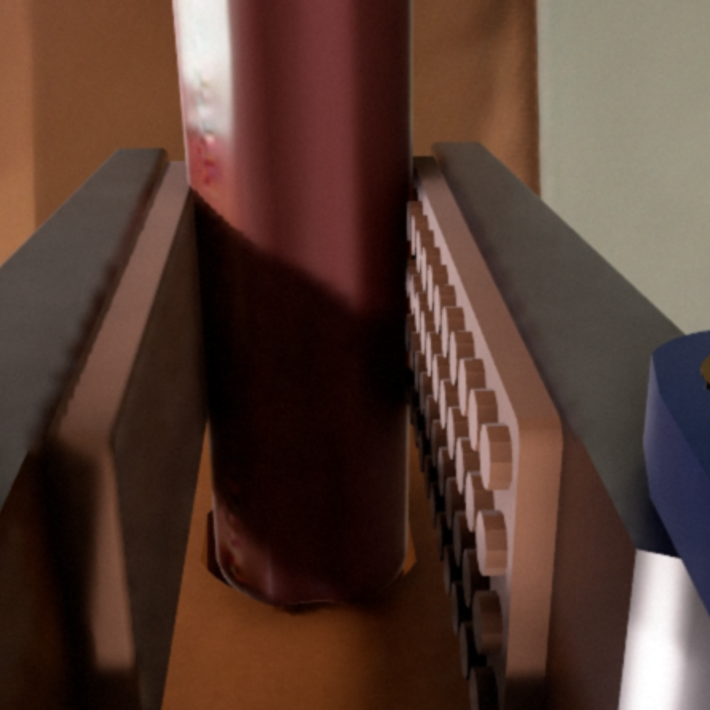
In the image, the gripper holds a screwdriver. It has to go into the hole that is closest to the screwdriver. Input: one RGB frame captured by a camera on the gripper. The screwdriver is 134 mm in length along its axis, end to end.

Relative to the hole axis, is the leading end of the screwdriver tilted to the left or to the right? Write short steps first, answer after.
Leading end at [315, 559]
50 mm back along its center line: [296, 15]
If it were straight, that would be at [337, 16]
The difference has a component of 40.3 px to the left
At about 12.72 px/mm, that's 40.3 / 12.72 = 3.2 mm
Its tail end leans asin(3.2 / 50) = 4° that way, so its leading end points to the right
Answer: Right
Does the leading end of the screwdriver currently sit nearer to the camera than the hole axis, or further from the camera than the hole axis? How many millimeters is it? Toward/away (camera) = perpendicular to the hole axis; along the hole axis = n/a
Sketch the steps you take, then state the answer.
Leading end at [315, 559], hole at [310, 537]
Gap along the axis ≈ 0.7 mm
Pushed straight in, it lands at [314, 566]
Its miss has a component of 28.8 px nearer to the camera
Scale that way ≈ 5.39 px/mm
Offset = 28.8 / 5.39 = 5.3 mm
Answer: Nearer, 5.3 mm
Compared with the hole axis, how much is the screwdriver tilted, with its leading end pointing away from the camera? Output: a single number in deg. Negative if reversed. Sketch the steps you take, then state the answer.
If it were straight, the screwdriver would be seen about 58° from end-on
It's seen about 58° from end-on
Its tail end leans 58 - 58 = 0°
Answer: 0
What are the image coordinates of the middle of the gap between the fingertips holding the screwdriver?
[303, 275]
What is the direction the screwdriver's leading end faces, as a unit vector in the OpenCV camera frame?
[0.01, 0.92, 0.40]
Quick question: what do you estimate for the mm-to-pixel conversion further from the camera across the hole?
5.2
